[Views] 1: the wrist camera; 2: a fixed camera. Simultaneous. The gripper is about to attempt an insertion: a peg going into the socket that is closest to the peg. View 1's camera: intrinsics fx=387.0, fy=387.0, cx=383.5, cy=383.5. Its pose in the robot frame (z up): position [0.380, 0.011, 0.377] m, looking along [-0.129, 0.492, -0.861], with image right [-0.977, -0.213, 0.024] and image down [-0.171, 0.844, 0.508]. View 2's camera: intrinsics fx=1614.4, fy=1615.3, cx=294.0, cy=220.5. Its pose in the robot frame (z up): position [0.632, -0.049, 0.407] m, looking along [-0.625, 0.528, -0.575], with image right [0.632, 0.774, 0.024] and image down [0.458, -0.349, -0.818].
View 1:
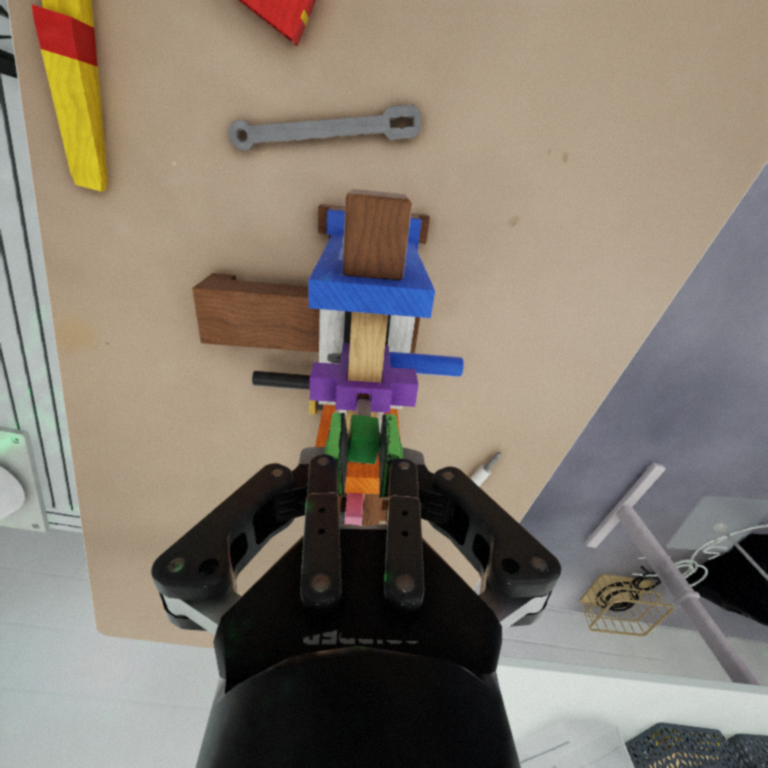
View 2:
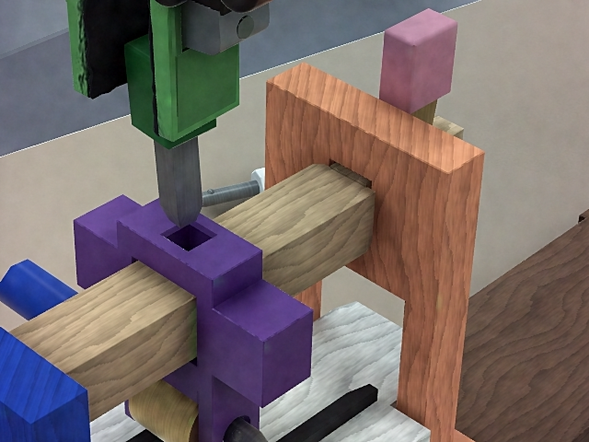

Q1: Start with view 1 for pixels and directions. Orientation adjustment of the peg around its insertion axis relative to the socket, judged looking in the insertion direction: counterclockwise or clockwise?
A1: counterclockwise
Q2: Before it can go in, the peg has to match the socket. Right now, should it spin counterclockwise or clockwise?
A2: counterclockwise
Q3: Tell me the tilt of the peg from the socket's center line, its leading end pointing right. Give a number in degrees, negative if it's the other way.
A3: -1
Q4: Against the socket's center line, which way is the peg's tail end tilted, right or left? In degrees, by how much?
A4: right, 1°
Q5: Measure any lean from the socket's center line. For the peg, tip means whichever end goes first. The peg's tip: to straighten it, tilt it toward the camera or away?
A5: Toward, by 3°.
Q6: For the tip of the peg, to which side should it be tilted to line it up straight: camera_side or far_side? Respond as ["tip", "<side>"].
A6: ["tip", "camera_side"]
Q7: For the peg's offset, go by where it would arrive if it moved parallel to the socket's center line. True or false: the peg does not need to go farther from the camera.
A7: False
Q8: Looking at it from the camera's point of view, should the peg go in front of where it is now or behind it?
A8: behind
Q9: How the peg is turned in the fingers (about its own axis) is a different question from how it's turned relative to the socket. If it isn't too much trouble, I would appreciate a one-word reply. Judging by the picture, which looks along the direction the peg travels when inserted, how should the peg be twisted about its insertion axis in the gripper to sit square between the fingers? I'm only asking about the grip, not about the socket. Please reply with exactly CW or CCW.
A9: CCW
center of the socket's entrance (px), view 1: (363, 400)
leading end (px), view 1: (363, 402)
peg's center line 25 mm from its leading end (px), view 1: (363, 423)
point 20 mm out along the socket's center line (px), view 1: (362, 418)
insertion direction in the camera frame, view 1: [-0.02, -0.51, 0.86]
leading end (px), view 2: (182, 220)
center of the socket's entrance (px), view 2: (188, 234)
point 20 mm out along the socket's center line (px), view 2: (187, 169)
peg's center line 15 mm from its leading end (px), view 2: (178, 172)
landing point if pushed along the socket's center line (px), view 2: (183, 238)
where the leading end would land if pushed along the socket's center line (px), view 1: (363, 397)
